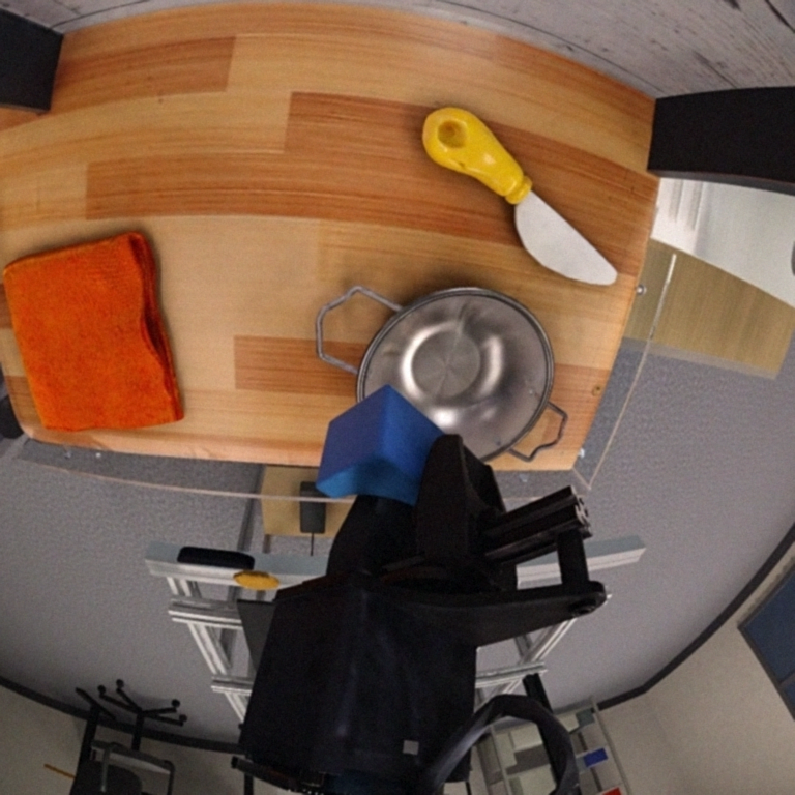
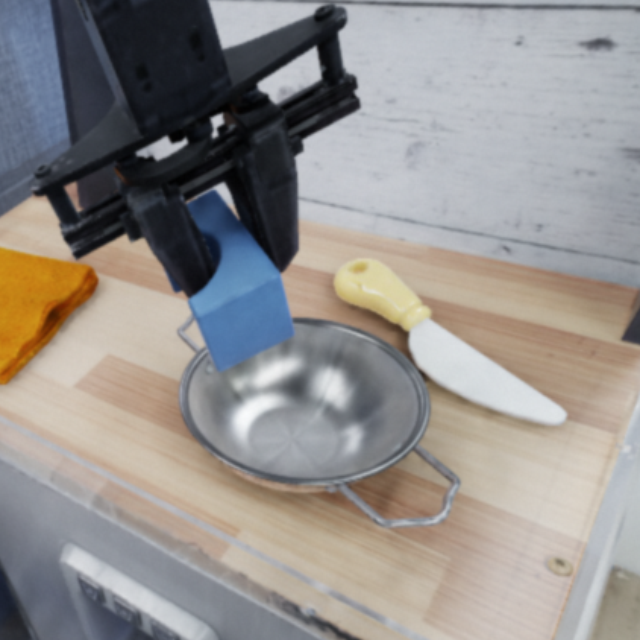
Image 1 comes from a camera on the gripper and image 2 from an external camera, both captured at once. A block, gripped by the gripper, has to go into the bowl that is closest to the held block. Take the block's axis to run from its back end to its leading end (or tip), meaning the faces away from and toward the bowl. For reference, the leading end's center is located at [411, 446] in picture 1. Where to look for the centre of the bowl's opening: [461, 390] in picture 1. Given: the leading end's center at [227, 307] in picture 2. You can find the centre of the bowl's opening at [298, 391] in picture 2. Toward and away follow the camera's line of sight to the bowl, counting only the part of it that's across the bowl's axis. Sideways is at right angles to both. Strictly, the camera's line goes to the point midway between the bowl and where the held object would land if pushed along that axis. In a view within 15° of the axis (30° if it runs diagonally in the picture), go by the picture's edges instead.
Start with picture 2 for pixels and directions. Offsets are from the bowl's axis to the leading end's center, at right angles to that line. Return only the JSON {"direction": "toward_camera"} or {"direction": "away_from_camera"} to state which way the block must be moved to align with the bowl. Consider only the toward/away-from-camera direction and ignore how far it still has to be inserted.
{"direction": "toward_camera"}

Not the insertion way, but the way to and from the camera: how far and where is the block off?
6.1 mm too far from the camera

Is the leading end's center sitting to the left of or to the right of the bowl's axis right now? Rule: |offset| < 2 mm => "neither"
Left

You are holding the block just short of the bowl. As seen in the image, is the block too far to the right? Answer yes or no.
No

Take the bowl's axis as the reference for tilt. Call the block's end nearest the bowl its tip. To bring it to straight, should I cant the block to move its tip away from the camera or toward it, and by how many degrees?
Tip toward the camera, 10°

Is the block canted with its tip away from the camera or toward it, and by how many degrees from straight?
Tip away from the camera, 10°

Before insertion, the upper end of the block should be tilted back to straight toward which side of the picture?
Right
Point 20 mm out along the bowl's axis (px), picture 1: [474, 412]
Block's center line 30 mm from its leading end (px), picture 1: [408, 513]
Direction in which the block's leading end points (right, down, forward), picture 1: [0.05, -0.67, 0.74]
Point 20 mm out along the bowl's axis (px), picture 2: [303, 352]
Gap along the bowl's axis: 36.5 mm
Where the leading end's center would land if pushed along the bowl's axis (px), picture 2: [227, 378]
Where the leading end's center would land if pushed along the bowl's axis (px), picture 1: [398, 400]
